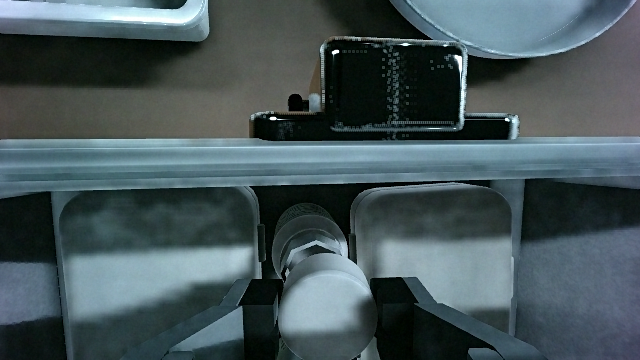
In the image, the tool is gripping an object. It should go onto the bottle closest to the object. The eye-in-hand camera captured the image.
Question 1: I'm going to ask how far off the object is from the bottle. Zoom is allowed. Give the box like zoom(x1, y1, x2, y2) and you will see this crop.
zoom(250, 170, 420, 340)
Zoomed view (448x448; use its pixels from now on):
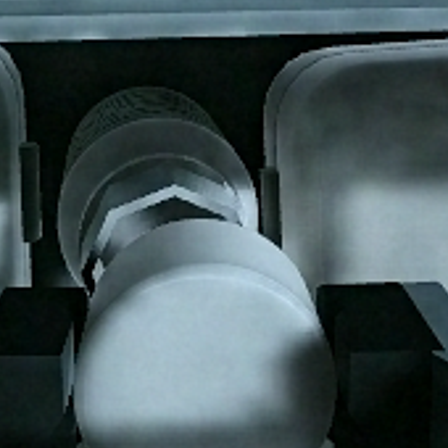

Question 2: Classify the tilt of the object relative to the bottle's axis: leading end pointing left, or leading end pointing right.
Right

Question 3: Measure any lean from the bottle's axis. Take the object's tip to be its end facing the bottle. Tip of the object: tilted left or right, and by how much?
Right by 6°

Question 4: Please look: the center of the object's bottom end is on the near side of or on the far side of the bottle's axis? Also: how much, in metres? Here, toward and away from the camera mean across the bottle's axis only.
0.0060 m to the far side

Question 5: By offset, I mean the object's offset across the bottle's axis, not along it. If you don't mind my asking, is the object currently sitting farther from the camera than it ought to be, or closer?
farther

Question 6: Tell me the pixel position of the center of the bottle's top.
x=171, y=272

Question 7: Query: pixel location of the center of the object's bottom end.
x=200, y=326

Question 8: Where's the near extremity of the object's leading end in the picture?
x=173, y=220

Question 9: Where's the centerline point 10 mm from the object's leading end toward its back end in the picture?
x=203, y=373

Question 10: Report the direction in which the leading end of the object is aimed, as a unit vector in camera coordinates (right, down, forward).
[-0.01, -0.11, 0.99]

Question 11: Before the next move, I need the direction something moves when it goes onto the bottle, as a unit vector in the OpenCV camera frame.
[-0.12, -0.09, 0.99]

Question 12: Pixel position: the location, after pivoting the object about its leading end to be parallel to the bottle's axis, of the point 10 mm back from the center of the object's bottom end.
x=213, y=372

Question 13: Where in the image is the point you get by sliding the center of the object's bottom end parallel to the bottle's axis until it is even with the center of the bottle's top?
x=195, y=308
